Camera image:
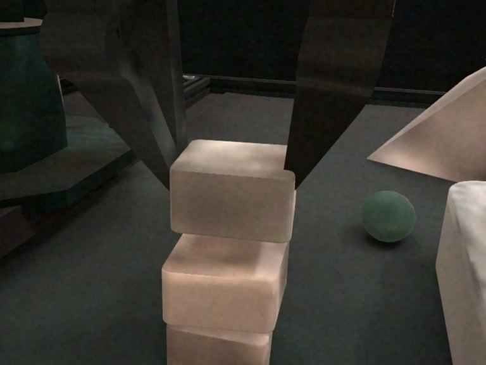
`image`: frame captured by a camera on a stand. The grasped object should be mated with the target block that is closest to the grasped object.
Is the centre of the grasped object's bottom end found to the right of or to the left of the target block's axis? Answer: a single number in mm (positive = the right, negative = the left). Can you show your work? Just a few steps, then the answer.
Bottom at [235, 216], target block at [229, 248]
Gap along the axis ≈ 15.2 mm
Pushed straight on, it lands at [234, 256]
Its miss has a component of 4.5 px to the right
Scale that way ≈ 2.77 px/mm
Offset = 4.5 / 2.77 = 1.6 mm
Answer: 1.6

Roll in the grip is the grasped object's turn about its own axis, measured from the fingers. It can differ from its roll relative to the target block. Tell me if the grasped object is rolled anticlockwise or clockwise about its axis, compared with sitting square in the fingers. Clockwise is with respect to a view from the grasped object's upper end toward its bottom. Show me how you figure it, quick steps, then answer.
Across its bottom, its midline runs from [179, 212] to [293, 221]
Square in the fingers, that would run from [181, 209] to [292, 223]
So it's rolled about 7° anticlockwise
Answer: anticlockwise

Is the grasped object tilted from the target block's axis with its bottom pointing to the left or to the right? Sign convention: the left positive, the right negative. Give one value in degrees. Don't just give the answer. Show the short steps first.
Bottom at [235, 216]
20 mm back along its center line: [237, 161]
If it were straight, that would be at [237, 161]
The difference has a component of 0.2 px to the left
At about 2.98 px/mm, that's 0.2 / 2.98 = 0.1 mm
Its upper end leans asin(0.1 / 20) = 0° that way
Answer: 0

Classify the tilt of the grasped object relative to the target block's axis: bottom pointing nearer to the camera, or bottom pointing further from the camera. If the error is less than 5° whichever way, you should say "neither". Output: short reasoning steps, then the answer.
If it were straight, the grasped object would be seen about 67° from end-on
It's seen about 68° from end-on
Its upper end leans 68 - 67 = 1° further from the camera, so its bottom points nearer to the camera
Answer: neither

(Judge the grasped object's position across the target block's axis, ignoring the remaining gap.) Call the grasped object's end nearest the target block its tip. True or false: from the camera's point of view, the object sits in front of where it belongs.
True

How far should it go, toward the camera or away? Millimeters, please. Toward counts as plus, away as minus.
-6.0 mm

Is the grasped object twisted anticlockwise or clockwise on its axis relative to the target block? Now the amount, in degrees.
clockwise, 1°

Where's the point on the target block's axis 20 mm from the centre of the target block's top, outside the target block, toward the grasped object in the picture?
[231, 197]

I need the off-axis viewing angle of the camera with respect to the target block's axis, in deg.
64°

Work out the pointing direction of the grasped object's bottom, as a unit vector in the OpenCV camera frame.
[-0.03, 0.95, 0.31]
